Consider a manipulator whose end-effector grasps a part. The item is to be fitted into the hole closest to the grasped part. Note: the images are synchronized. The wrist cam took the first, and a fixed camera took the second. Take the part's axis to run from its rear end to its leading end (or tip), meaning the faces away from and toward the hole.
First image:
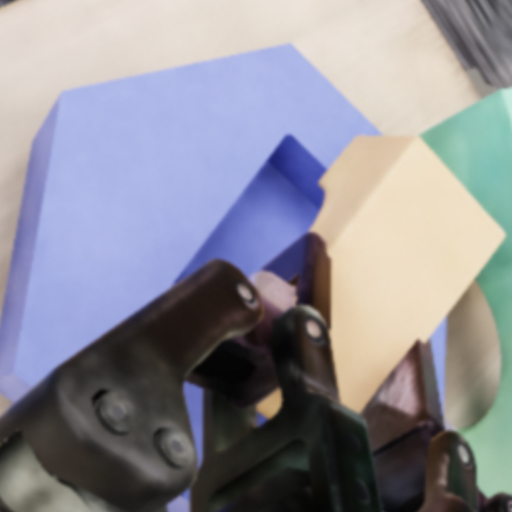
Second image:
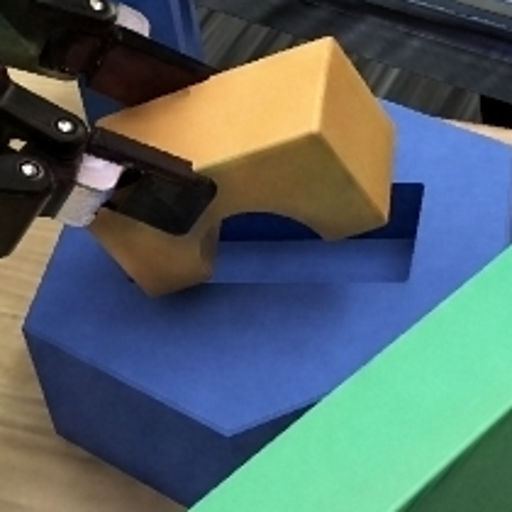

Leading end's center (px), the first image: (319, 275)
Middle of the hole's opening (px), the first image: (270, 271)
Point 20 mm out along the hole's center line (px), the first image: (301, 258)
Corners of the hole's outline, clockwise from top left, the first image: (288, 132), (382, 221), (250, 426), (132, 333)
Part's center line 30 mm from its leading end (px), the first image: (362, 293)
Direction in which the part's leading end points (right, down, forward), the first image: [-0.40, -0.14, 0.91]
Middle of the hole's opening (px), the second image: (278, 232)
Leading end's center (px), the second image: (274, 214)
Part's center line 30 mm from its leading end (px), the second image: (220, 145)
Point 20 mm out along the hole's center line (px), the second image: (268, 179)
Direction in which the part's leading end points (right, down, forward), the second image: [0.46, 0.69, 0.56]
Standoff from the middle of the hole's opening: 14.5 mm
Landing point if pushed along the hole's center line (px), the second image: (282, 252)
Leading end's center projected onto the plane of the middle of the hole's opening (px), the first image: (296, 284)

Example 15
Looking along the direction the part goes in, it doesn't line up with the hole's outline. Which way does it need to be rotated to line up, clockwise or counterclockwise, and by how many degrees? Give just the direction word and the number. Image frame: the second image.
clockwise 2

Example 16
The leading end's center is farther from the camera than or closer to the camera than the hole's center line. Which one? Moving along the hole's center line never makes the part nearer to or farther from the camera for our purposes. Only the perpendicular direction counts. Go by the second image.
Closer

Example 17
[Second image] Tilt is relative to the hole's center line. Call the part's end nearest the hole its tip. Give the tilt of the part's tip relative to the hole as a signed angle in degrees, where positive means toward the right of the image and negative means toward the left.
+21°

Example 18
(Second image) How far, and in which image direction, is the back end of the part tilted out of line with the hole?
21° to the left

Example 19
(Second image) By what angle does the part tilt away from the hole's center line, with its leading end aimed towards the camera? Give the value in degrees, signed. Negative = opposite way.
-1

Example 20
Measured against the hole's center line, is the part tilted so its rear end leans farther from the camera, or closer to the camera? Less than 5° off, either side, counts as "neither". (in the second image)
neither
